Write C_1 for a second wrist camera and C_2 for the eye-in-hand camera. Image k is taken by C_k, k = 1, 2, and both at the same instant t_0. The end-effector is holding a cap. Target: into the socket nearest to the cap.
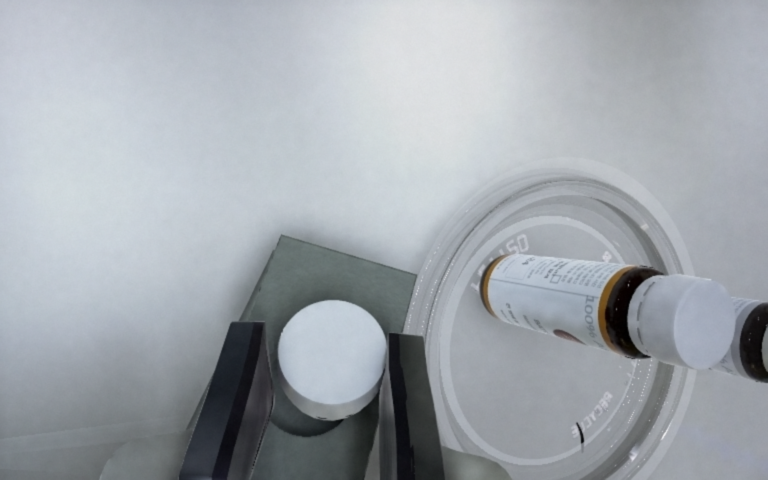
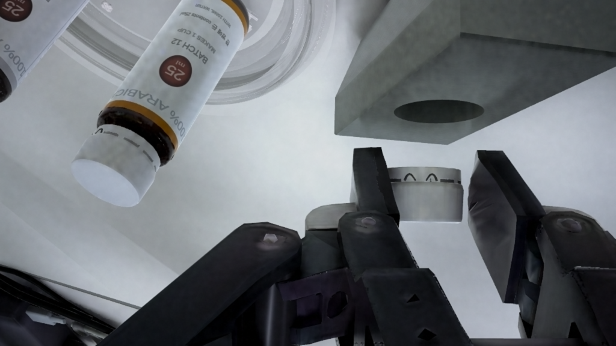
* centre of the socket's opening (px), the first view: (308, 384)
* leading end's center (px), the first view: (331, 371)
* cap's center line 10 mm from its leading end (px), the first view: (332, 355)
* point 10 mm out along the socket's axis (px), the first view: (308, 376)
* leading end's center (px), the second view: (419, 169)
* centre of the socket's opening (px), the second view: (438, 112)
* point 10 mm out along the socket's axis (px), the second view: (438, 149)
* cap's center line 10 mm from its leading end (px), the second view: (419, 208)
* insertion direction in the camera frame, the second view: [0.03, -0.98, 0.18]
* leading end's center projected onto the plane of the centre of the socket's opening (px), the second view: (420, 111)
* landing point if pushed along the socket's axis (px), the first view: (328, 384)
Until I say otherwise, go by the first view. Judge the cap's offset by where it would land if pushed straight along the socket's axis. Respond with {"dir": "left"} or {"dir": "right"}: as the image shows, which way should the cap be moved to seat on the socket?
{"dir": "left"}
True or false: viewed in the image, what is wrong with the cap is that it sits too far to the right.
True
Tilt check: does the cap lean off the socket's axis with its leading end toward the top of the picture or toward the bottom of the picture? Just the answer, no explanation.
down
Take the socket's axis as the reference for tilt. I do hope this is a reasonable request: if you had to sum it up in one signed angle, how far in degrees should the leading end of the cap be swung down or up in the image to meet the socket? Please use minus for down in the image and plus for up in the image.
+6.0°
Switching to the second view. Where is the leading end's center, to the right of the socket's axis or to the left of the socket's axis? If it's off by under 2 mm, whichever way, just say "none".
left
